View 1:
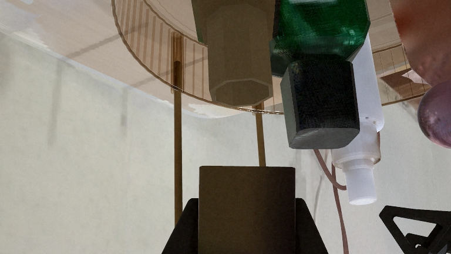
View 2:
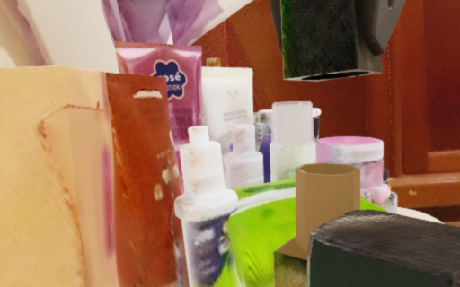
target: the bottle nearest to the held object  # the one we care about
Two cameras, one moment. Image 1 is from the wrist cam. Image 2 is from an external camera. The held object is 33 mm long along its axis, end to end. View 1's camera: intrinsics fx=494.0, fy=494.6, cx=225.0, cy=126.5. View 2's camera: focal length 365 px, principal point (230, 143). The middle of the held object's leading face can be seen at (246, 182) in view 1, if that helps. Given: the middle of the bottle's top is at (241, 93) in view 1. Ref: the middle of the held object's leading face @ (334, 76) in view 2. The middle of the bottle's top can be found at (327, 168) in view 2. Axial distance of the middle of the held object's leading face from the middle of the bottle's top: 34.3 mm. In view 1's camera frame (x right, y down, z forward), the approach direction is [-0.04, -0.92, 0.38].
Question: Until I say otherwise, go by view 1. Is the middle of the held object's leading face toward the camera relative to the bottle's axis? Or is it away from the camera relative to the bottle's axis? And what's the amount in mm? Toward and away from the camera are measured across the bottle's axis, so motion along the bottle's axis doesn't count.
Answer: toward, 7.3 mm

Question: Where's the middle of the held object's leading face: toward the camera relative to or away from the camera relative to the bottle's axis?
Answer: toward

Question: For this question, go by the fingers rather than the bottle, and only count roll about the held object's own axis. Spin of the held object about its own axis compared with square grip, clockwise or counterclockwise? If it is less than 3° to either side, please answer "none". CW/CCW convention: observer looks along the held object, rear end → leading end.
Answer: none

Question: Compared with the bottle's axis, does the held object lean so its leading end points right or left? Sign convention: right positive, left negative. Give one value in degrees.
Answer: 3.9

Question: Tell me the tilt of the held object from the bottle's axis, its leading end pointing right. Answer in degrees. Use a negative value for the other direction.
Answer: 3.9

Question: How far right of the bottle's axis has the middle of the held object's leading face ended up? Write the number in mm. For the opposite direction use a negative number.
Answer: -0.1
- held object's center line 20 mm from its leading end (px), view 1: (246, 247)
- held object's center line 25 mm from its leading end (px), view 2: (330, 8)
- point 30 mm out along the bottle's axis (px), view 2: (327, 87)
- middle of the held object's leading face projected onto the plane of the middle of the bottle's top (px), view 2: (334, 165)
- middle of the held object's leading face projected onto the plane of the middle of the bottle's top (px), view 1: (240, 84)
